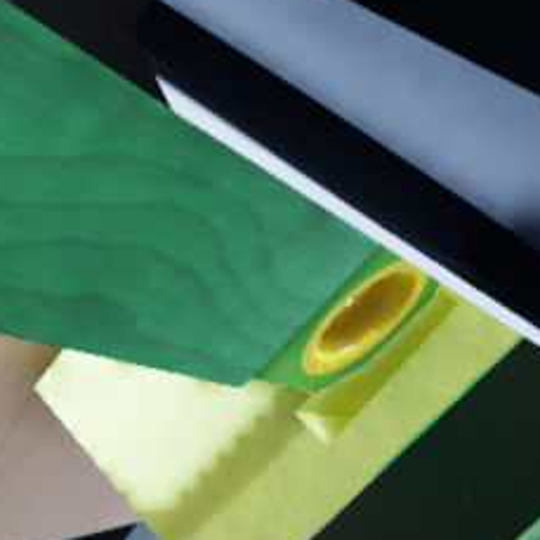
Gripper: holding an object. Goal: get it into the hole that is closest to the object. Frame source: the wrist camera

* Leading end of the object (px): (384, 317)
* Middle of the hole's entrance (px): (373, 360)
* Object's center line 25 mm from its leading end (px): (319, 290)
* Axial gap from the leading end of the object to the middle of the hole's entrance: 3.4 mm
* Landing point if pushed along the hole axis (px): (392, 319)

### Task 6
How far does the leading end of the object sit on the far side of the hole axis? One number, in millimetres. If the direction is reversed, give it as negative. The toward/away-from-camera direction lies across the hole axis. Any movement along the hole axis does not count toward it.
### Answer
-2.0

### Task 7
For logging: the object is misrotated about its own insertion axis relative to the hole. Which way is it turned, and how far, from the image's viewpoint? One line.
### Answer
clockwise 2 degrees

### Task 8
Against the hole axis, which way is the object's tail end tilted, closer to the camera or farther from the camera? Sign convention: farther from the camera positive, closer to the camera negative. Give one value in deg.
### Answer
-1

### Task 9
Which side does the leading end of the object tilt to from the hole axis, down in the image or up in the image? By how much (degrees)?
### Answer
4° down

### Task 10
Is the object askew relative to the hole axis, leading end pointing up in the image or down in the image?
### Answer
Down
